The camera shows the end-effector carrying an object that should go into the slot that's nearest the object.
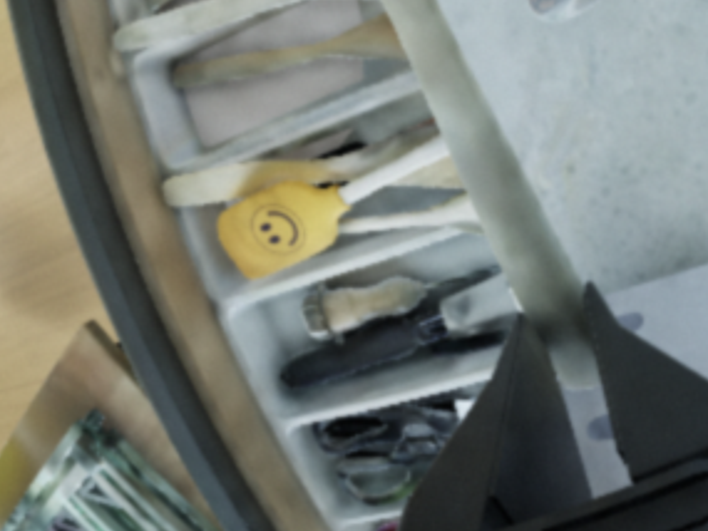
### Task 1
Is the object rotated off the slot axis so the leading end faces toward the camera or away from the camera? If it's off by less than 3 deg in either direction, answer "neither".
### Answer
toward
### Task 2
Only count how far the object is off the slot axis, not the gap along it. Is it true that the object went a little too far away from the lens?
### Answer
No
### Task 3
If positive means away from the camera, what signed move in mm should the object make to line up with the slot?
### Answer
+3.1 mm
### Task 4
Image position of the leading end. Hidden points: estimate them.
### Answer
(595, 381)
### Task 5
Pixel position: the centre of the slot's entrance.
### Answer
(620, 423)
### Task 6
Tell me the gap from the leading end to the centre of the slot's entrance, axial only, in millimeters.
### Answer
27.3
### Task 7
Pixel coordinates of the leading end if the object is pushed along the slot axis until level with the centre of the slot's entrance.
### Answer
(625, 430)
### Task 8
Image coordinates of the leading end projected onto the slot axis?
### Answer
(590, 375)
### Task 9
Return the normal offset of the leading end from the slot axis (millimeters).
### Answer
3.2
